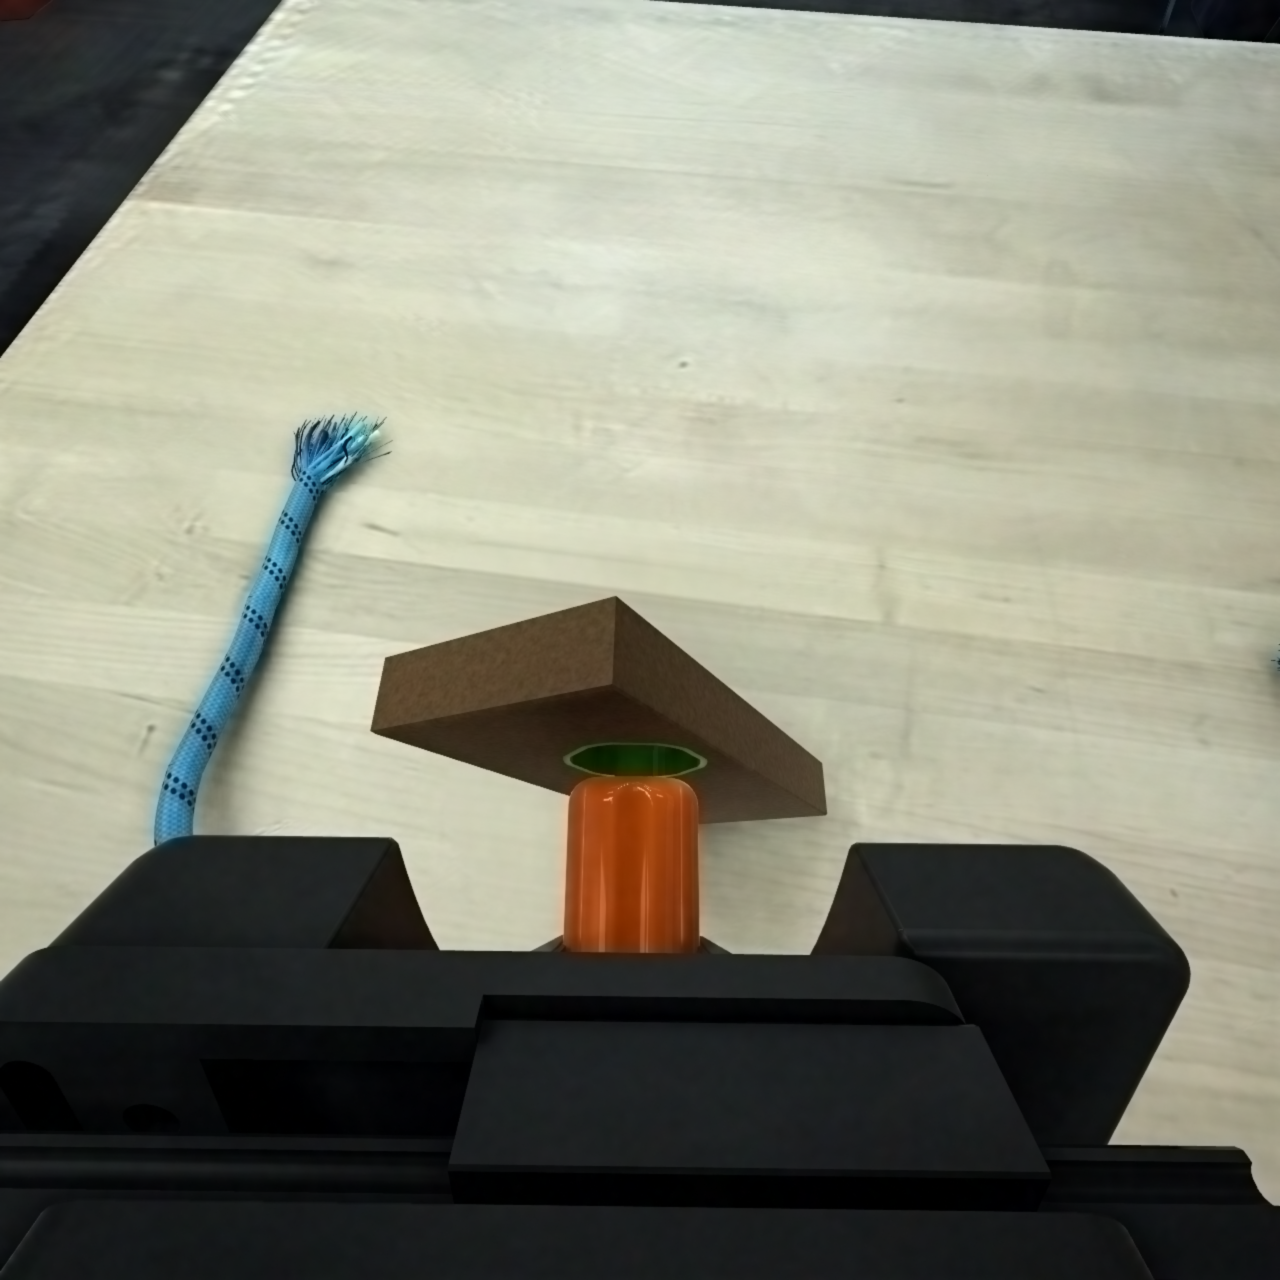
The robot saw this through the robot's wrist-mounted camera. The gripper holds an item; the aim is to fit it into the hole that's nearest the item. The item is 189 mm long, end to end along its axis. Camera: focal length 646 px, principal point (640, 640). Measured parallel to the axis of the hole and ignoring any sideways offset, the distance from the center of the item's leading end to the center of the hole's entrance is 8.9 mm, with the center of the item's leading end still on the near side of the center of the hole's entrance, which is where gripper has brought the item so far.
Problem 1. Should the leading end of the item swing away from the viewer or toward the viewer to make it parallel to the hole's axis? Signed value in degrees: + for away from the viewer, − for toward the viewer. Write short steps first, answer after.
If it were straight, the item would be seen about 77° from end-on
It's seen about 88° from end-on
Its tail end leans 88 - 77 = 11° away from the viewer, so its leading end points toward the viewer
=> +11
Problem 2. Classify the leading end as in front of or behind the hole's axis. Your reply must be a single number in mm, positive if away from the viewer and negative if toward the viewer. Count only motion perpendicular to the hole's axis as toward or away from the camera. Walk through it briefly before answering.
Leading end at (633, 777), hole at (635, 761)
Gap along the axis ≈ 8.9 mm
Pushed straight in, it lands at (634, 740)
Its miss has a component of 21.8 px toward the viewer
Scale that way ≈ 1.07 px/mm
Offset = 21.8 / 1.07 = 20.4 mm
=> -20.4
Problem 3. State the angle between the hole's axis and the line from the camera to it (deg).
76
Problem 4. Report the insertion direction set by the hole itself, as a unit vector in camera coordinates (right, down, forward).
[0.02, -0.91, 0.42]
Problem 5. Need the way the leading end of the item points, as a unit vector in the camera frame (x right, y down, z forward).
[0.01, -0.97, 0.25]
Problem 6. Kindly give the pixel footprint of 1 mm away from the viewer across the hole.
1.0
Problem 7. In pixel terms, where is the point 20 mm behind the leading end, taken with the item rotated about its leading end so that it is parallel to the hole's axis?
(631, 870)
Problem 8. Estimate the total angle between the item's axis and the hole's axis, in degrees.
11
